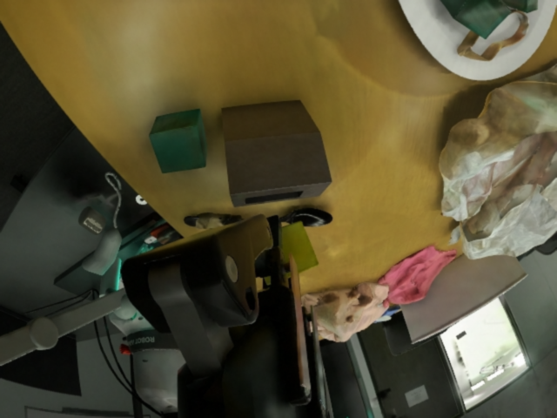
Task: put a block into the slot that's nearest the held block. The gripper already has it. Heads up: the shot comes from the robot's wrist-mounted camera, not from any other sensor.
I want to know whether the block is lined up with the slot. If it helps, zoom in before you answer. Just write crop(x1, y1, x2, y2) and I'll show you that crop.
crop(210, 140, 340, 270)
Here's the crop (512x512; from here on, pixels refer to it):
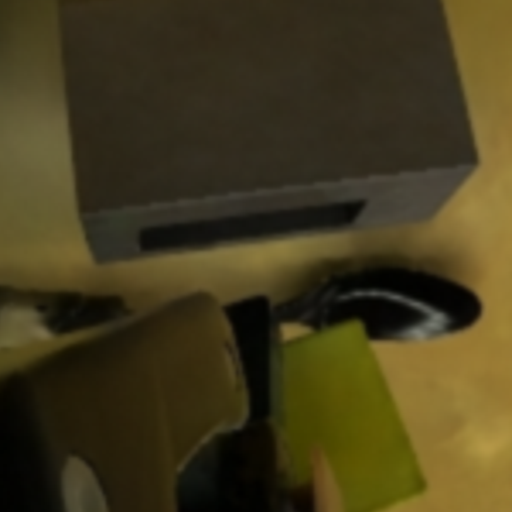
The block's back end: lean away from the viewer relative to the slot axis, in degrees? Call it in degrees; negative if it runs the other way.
0
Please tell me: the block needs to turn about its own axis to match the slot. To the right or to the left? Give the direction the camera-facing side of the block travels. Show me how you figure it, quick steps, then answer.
Across its leading end, its midline runs from (161, 392) to (356, 315)
Matched to the slot, that would run from (159, 390) to (355, 319)
So it's rolled about 10° to the left
So: right
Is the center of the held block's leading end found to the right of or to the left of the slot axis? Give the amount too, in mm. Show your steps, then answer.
Leading end at (258, 354), slot at (250, 226)
Gap along the axis ≈ 19.1 mm
Pushed straight in, it lands at (239, 233)
Its miss has a component of 11.8 px to the left
Scale that way ≈ 6.48 px/mm
Offset = 11.8 / 6.48 = 1.8 mm
So: left, 1.8 mm
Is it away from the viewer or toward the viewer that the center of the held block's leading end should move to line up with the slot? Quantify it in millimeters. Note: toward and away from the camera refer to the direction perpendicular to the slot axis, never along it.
toward, 3.3 mm
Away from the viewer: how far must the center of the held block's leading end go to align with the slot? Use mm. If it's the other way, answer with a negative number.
-3.3
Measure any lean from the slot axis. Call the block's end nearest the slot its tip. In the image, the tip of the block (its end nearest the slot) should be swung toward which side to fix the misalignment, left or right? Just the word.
right
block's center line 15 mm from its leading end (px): (293, 447)
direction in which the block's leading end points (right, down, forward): [-0.35, -0.91, 0.19]
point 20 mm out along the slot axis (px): (270, 355)
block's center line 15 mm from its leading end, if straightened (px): (273, 452)
